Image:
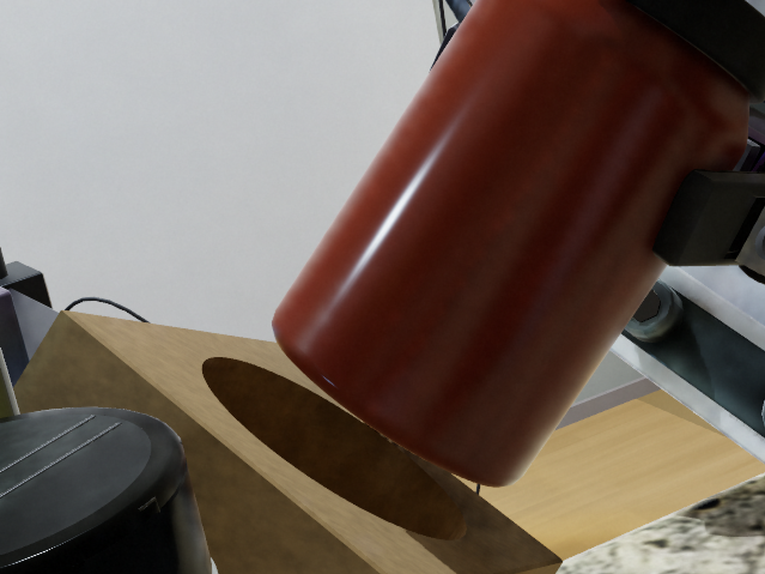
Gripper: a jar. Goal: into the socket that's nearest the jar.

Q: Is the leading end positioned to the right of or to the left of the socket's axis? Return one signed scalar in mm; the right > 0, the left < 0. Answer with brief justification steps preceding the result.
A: Leading end at [389, 407], socket at [335, 445]
Gap along the axis ≈ 11.4 mm
Pushed straight in, it lands at [363, 445]
Its miss has a component of 23.8 px to the right
Scale that way ≈ 4.18 px/mm
Offset = 23.8 / 4.18 = 5.7 mm
So: +5.7
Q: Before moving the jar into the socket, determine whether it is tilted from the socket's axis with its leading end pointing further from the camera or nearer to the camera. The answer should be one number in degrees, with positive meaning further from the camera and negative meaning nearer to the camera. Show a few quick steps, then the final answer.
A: If it were straight, the jar would be seen about 79° from end-on
It's seen about 79° from end-on
Its tail end leans 79 - 79 = 0°
So: 0
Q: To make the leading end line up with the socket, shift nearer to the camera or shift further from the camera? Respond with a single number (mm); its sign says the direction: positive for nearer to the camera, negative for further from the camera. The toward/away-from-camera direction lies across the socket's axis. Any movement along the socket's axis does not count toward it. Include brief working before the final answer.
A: Leading end at [389, 407], socket at [335, 445]
Gap along the axis ≈ 11.4 mm
Pushed straight in, it lands at [363, 445]
Its miss has a component of 15.0 px further from the camera
Scale that way ≈ 0.98 px/mm
Offset = 15.0 / 0.98 = 15.3 mm
So: +15.3
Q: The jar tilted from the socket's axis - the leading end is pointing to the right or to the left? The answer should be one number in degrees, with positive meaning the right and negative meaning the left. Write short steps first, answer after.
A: Leading end at [389, 407]
50 mm back along its center line: [503, 235]
If it were straight, that would be at [501, 235]
The difference has a component of 1.6 px to the right
At about 4.19 px/mm, that's 1.6 / 4.19 = 0.4 mm
Its tail end leans asin(0.4 / 50) = 0° that way
So: 0
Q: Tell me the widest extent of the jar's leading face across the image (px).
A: 282
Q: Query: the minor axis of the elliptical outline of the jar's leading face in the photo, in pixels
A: 54
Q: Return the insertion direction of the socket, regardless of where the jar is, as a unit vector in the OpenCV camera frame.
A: [-0.54, 0.83, 0.13]
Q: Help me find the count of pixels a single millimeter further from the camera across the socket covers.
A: 1.0
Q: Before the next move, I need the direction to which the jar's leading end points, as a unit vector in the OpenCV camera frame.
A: [-0.55, 0.83, 0.13]
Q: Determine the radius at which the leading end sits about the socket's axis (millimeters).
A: 16.4
